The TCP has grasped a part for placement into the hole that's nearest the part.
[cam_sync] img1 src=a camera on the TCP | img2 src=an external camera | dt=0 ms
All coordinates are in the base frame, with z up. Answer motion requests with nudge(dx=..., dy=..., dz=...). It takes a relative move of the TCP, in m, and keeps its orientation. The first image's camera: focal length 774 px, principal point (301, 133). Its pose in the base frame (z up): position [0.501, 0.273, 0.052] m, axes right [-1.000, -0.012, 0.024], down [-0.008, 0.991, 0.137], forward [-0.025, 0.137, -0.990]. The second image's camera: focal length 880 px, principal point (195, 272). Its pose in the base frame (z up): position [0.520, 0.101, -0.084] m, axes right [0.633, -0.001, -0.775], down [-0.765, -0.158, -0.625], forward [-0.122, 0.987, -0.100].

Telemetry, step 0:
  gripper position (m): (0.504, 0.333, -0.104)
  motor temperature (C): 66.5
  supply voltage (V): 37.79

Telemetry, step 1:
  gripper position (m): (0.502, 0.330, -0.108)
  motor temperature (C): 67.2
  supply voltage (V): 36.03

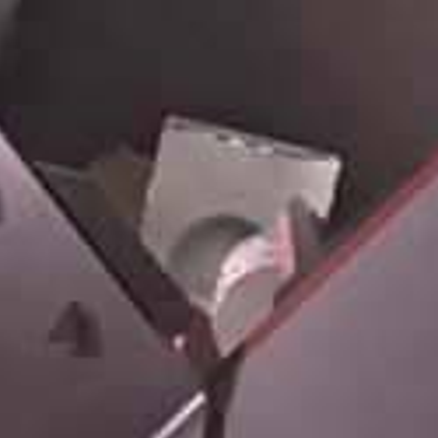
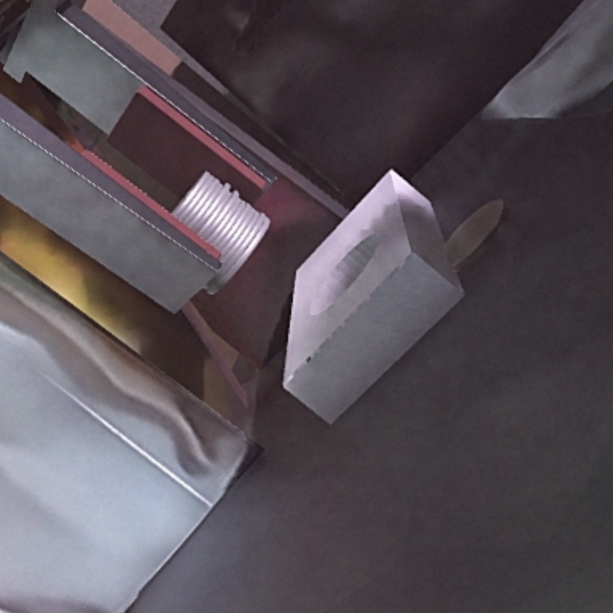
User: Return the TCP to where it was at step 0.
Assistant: nudge(dx=0.002, dy=0.003, dz=0.004)
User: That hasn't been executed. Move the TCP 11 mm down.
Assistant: nudge(dx=0.000, dy=0.000, dz=-0.011)
